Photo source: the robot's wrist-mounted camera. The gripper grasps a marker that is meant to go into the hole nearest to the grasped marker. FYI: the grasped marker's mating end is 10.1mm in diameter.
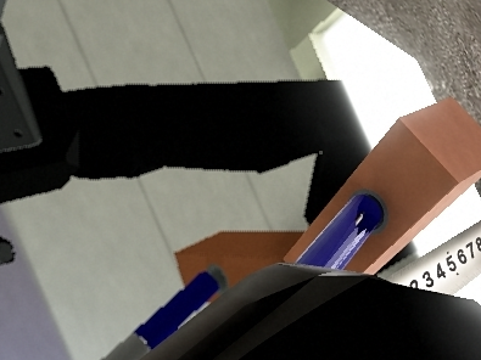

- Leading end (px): (364, 210)
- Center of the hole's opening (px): (367, 212)
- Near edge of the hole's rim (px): (381, 204)
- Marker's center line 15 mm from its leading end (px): (341, 238)
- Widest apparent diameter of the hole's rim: 39 px
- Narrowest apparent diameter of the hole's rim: 31 px
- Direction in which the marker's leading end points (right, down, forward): [0.53, -0.55, 0.65]
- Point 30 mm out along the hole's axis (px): (298, 250)
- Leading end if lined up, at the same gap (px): (362, 215)
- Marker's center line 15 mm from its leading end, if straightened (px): (331, 229)
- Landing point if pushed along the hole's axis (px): (369, 208)

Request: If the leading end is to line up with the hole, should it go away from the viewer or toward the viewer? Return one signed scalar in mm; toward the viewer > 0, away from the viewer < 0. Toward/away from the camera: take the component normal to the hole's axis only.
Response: -2

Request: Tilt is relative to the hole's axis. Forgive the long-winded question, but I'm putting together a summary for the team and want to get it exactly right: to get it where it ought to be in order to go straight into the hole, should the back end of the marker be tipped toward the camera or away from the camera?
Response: Away

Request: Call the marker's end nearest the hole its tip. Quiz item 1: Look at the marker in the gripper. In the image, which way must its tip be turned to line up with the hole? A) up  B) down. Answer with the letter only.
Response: B

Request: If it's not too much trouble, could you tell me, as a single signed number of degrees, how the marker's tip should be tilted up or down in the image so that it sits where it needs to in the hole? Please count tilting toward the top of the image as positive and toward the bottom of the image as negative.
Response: -13°
